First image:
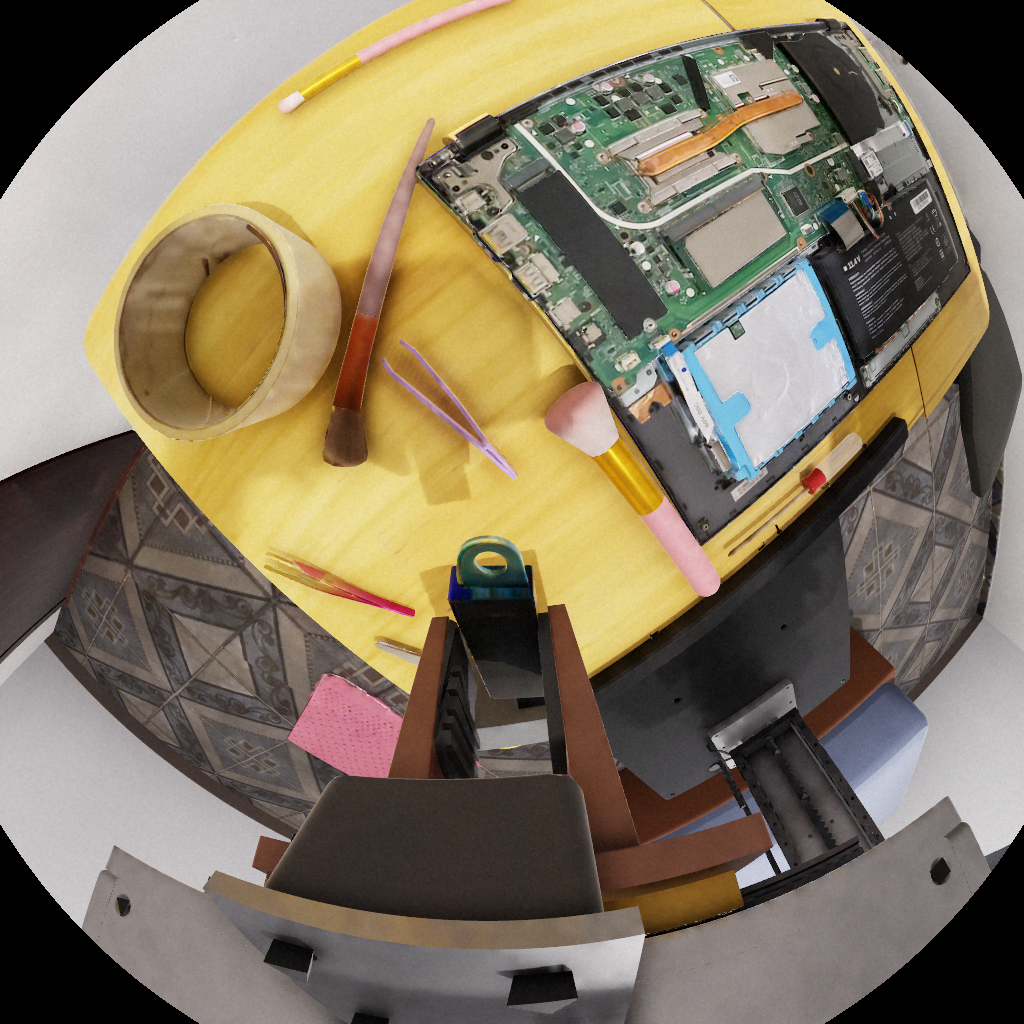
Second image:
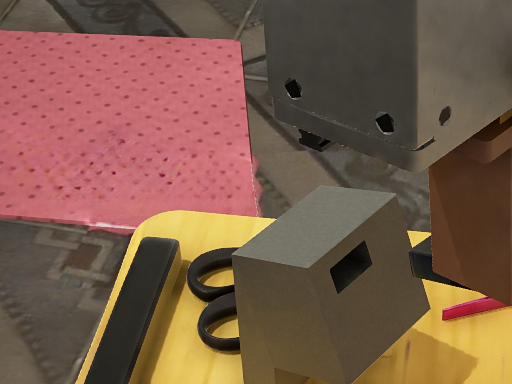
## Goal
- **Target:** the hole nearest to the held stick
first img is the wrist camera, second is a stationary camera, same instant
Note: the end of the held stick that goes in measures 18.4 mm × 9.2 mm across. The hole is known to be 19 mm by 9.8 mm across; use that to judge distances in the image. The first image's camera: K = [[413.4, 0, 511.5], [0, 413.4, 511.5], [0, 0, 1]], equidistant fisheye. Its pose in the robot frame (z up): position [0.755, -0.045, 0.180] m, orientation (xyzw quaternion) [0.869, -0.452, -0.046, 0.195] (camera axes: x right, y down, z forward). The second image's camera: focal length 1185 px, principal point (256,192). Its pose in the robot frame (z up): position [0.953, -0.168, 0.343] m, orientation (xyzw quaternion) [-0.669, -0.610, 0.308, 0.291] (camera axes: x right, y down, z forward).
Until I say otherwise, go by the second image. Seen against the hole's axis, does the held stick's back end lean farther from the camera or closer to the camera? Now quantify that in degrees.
2° farther
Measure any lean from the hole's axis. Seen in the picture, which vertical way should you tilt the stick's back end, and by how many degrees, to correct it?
Up, 3°
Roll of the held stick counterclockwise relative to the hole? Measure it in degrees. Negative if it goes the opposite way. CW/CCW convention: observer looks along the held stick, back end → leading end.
-7
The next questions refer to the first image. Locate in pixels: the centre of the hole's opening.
(538,694)
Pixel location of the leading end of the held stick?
(519,685)
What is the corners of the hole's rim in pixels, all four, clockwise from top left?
(512,686), (560,678), (564,701), (515,709)
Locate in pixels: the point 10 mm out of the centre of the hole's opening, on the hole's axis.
(536,685)
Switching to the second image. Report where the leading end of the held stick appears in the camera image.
(426,251)
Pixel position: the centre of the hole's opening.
(351,266)
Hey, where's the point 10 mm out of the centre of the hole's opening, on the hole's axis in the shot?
(374,270)
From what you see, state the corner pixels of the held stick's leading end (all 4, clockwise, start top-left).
(407,250), (442,226), (445,251), (411,276)
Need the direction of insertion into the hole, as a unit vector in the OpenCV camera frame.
[-0.68, -0.09, 0.73]
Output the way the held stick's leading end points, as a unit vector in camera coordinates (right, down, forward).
[-0.69, -0.14, 0.71]
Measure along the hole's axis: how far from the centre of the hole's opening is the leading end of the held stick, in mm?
30 mm
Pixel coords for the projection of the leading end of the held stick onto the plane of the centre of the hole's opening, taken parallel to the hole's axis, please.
(355,240)
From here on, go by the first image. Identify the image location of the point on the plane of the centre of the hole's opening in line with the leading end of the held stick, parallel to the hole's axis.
(526,713)
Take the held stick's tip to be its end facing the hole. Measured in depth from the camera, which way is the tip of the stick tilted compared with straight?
Toward the camera
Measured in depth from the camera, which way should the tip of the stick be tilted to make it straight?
Away from the camera
